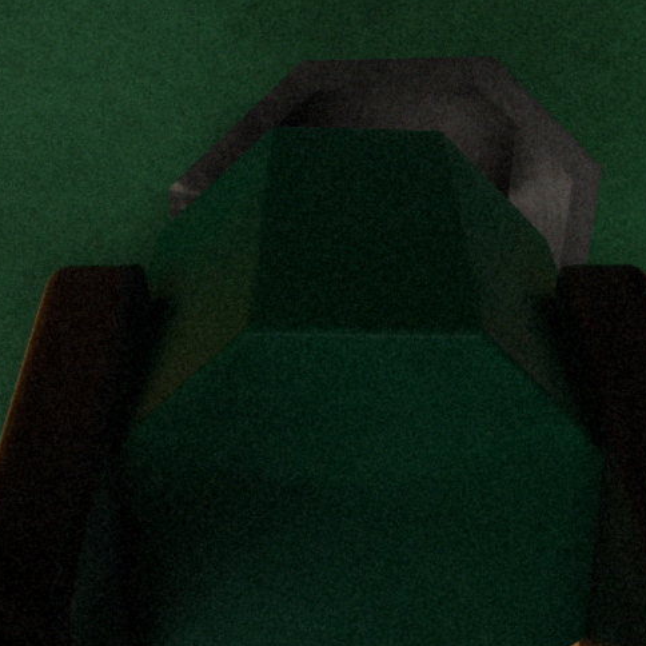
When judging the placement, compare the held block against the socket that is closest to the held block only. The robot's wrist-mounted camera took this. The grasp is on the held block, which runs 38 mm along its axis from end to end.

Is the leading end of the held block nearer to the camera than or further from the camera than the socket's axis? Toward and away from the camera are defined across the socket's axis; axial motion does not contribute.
Nearer
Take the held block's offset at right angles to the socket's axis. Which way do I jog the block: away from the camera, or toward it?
away
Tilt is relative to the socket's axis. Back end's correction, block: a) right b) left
a
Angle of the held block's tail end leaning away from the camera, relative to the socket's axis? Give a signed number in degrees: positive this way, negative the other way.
-9
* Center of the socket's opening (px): (388, 252)
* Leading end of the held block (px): (352, 305)
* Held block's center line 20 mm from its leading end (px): (355, 417)
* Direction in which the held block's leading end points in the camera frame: [-0.06, -0.49, 0.87]
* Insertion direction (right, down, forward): [-0.19, -0.60, 0.78]
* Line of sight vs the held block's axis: 29°
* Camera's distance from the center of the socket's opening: 13.7 cm
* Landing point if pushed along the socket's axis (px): (338, 241)
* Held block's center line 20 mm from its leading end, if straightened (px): (385, 441)
